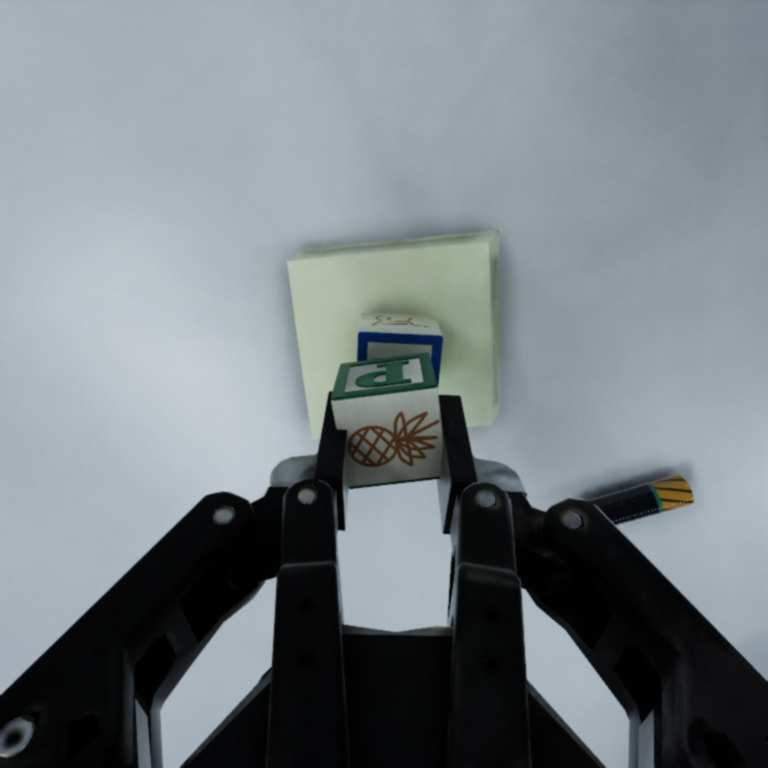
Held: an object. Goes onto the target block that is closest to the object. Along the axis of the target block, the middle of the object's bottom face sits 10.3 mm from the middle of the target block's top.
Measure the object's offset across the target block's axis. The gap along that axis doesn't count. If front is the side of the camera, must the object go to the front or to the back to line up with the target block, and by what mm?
To the front, 4.9 mm.
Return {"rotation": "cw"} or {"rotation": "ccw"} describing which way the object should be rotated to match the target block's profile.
{"rotation": "cw"}
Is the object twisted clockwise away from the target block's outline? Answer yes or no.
No
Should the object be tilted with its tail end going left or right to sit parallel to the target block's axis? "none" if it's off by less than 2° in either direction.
none
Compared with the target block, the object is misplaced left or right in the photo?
Left
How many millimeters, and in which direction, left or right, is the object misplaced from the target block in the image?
3.3 mm, left
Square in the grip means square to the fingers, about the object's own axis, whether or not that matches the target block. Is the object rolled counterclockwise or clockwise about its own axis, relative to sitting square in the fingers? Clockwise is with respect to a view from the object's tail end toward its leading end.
counterclockwise
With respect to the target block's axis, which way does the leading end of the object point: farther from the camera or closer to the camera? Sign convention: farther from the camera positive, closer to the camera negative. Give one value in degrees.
0.4
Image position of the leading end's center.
(390, 398)
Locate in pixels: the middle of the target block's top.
(398, 374)
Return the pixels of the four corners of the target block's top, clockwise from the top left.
(357, 331), (443, 335), (436, 413), (355, 410)
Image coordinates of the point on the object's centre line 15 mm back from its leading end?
(390, 417)
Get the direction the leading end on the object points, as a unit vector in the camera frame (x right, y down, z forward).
[0.01, -0.36, 0.93]
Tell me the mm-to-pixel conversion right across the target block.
2.8
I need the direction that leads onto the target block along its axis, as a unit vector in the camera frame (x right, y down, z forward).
[0.00, -0.37, 0.93]
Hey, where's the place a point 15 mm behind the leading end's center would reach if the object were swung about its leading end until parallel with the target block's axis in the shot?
(391, 418)
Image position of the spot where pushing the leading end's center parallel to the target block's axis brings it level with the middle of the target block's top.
(389, 387)
